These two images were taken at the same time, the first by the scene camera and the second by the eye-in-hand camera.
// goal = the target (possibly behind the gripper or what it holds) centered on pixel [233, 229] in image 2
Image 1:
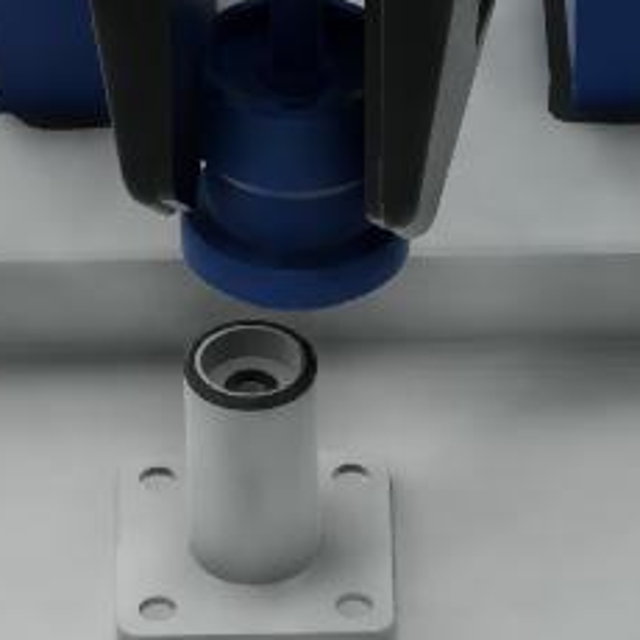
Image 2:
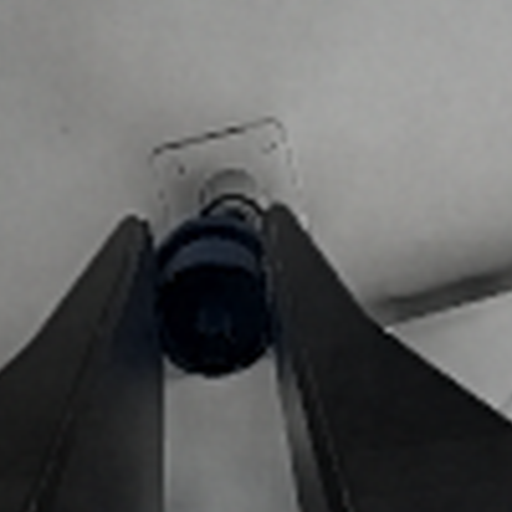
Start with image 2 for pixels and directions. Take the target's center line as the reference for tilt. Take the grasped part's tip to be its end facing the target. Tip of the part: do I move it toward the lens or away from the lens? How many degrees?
Away from the lens, 4°
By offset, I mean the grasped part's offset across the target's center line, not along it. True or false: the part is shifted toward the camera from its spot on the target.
False
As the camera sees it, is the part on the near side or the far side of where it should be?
the far side
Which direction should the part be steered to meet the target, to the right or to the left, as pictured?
It should be steered to the right.
